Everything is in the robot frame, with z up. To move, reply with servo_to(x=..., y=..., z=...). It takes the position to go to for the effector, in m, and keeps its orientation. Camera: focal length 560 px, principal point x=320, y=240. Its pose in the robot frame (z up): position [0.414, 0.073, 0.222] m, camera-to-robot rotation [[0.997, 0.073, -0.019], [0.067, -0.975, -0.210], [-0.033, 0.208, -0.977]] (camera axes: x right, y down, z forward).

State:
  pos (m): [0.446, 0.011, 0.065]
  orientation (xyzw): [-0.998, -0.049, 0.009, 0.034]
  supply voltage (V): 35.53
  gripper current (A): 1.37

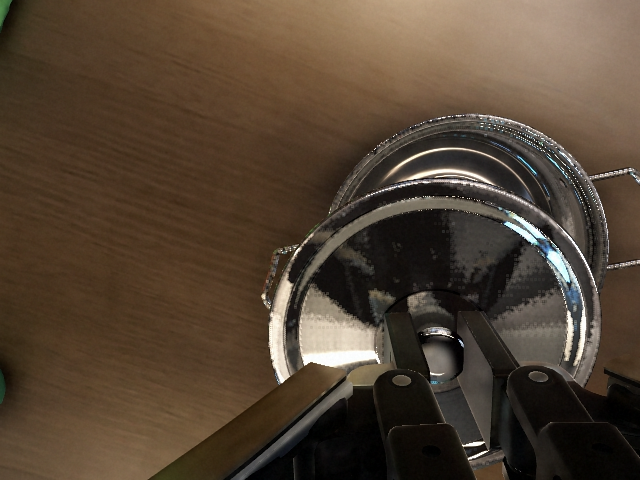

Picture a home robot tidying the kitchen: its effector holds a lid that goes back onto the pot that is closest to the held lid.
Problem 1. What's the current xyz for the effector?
[0.446, 0.011, 0.065]

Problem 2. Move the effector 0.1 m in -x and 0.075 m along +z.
servo_to(x=0.346, y=0.011, z=0.140)

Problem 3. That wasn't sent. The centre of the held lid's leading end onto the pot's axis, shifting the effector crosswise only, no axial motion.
servo_to(x=0.460, y=0.029, z=0.065)
